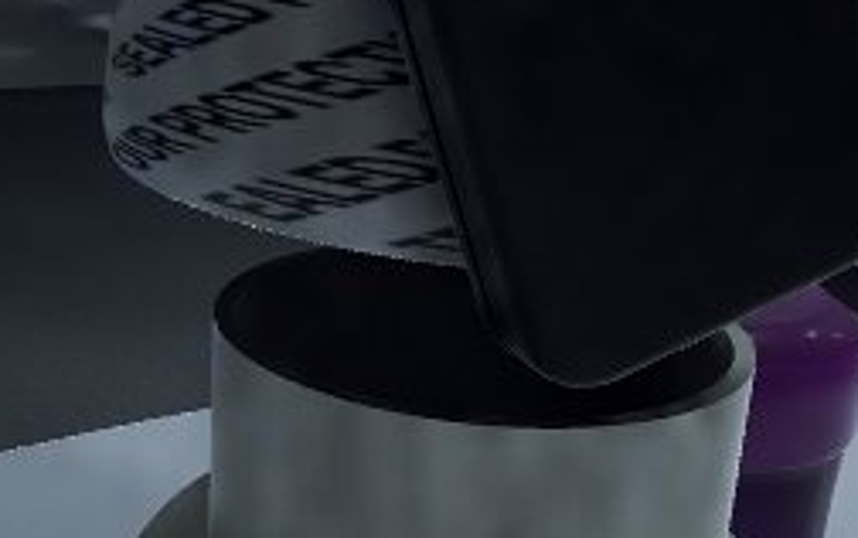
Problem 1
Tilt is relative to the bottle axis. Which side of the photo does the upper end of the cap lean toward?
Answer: The right.
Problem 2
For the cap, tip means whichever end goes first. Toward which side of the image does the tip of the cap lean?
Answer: Left
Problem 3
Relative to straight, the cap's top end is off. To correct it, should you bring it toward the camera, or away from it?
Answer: toward
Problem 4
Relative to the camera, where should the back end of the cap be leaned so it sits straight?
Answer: Toward the camera
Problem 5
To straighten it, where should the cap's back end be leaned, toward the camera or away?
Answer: It should be leaned toward the camera.
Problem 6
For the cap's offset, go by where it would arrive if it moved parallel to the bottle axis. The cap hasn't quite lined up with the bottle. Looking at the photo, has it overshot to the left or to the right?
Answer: It has overshot to the left.
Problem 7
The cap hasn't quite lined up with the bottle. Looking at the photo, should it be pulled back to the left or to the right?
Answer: It should be pulled back to the right.
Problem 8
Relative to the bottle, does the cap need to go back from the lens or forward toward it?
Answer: Forward toward the lens, 7 mm.
